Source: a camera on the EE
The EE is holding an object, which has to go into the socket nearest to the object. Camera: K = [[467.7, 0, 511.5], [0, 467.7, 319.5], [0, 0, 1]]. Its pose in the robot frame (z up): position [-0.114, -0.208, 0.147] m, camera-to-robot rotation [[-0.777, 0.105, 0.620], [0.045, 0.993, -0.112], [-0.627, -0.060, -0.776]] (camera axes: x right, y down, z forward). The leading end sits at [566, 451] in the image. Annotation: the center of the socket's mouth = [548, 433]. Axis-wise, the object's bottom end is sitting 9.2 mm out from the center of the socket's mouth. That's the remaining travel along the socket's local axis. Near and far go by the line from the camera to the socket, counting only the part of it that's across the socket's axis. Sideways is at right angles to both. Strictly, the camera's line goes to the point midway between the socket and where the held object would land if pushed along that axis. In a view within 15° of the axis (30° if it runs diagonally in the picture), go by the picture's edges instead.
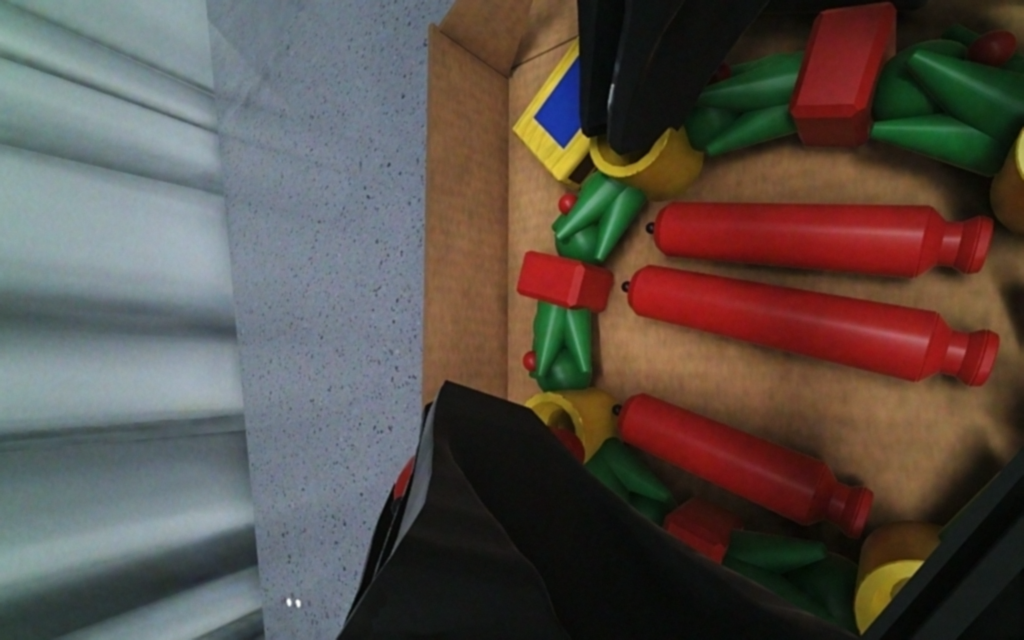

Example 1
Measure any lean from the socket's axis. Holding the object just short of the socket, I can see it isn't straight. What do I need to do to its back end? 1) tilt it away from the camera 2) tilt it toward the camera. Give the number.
1
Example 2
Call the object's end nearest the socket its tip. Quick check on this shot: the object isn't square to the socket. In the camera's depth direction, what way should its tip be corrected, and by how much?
Toward the camera, 4°
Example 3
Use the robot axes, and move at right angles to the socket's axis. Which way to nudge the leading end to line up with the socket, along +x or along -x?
+x
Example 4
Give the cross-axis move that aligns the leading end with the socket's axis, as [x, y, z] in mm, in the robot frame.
[11.8, -3.1, 0.0]
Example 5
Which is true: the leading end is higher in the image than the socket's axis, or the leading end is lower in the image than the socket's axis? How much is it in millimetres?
Lower, 6.0 mm
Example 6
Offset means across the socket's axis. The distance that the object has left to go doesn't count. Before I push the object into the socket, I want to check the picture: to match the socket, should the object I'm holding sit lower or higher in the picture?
higher
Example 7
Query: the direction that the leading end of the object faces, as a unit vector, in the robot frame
[0.06, 0.00, -1.00]
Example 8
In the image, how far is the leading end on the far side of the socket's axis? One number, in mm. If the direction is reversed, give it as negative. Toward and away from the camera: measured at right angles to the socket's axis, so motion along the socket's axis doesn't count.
-10.6
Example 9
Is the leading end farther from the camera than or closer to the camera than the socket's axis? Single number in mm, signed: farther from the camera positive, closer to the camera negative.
-10.6
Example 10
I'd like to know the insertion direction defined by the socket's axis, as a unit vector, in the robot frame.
[0.00, 0.00, -1.00]
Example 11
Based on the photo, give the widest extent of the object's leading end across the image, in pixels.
48 px
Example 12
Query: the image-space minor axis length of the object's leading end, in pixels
39 px
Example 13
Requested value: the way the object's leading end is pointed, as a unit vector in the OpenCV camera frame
[0.58, 0.07, 0.81]
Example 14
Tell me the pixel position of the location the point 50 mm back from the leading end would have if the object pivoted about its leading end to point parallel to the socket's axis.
[417, 495]
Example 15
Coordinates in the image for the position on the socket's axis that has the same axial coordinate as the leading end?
[529, 437]
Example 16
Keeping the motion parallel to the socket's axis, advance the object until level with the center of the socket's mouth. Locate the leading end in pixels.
[584, 446]
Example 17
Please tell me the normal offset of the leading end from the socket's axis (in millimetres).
12.2 mm
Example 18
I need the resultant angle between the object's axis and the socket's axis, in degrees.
4 deg
